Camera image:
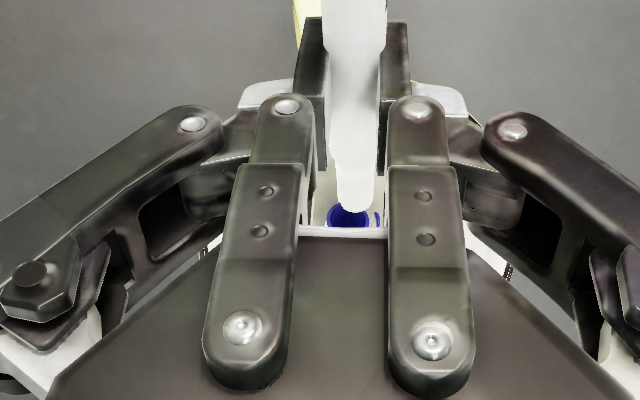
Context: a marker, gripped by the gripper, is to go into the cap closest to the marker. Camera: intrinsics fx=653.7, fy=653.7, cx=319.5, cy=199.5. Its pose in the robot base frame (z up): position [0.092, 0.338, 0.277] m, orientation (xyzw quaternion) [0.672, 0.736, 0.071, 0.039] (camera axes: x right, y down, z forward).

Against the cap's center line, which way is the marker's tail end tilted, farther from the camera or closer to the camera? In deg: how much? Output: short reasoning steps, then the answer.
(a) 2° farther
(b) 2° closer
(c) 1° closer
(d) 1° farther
If it were straight, the marker would be seen about 32° from end-on
It's seen about 30° from end-on
Its tail end leans 32 - 30 = 2° closer to the camera, so its leading end points farther from the camera
Final answer: b

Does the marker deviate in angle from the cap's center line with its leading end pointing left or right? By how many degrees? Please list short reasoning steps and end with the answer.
Leading end at x=355, y=197
50 mm back along its center line: x=354, y=104
If it were straight, that would be at x=380, y=103
The difference has a component of 24.2 px left
At about 3.69 px/mm, that's 24.2 / 3.69 = 6.6 mm
Its tail end leans asin(6.6 / 50) = 8° that way, so its leading end points right
Final answer: 8° right

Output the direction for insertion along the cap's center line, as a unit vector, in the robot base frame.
[0.64, 0.00, -0.77]

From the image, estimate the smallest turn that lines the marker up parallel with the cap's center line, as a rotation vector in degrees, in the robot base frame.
[-6, -1, -5]

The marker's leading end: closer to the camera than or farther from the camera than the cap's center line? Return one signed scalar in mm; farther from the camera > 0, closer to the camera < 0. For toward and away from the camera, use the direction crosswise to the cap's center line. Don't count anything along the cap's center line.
-1.8

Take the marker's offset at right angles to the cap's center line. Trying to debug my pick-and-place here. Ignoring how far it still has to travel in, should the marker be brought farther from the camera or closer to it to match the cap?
Farther

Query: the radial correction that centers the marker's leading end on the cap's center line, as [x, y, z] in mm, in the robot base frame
[-1.5, -0.1, -1.2]
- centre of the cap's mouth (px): x=347, y=220
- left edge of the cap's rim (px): x=330, y=215
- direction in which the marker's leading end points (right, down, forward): [0.05, 0.50, 0.87]
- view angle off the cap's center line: 30°
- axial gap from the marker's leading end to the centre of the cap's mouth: 19.7 mm
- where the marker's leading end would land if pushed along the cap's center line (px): x=348, y=224
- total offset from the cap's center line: 1.9 mm
